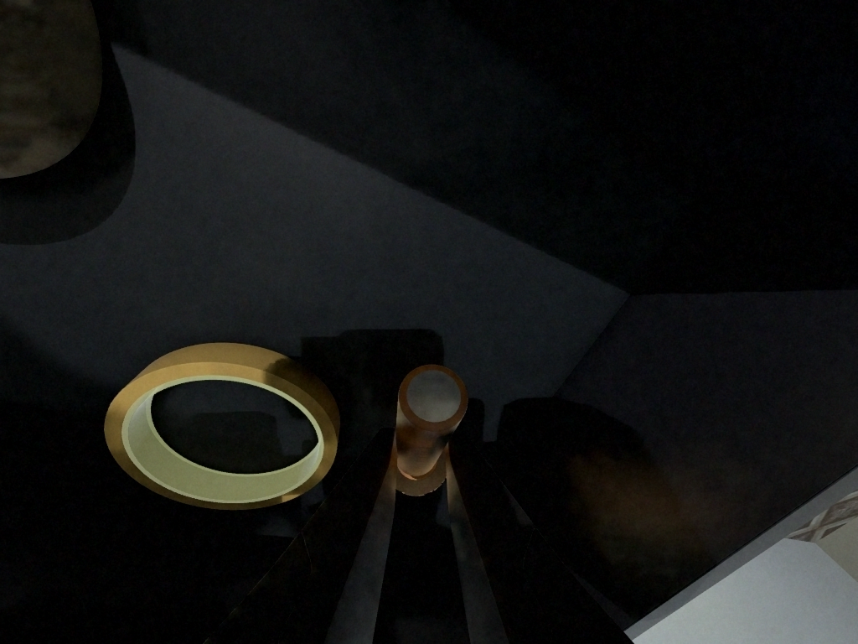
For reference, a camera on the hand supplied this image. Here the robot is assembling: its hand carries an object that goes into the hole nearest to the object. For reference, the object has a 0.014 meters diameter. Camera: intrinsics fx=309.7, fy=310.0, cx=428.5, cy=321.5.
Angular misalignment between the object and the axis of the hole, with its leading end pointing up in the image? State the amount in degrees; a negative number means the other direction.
-8
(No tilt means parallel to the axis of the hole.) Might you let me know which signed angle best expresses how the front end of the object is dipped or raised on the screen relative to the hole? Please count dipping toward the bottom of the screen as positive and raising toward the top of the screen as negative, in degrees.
+8°
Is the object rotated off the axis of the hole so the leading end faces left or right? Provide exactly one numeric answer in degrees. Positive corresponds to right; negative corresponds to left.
-8
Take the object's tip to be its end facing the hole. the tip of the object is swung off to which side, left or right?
left
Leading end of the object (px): (415, 453)
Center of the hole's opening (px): (416, 456)
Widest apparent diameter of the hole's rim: 46 px
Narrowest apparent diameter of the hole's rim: 42 px
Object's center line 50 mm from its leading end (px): (433, 395)
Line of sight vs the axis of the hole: 5°
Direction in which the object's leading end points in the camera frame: [-0.11, 0.58, 0.81]
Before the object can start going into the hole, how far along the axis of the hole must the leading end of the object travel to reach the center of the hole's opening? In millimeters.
Can't tell exactly from nearly end-on: about 3 to 16 mm. A look from the side would settle it.
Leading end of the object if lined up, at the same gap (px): (414, 454)
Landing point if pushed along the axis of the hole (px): (417, 455)
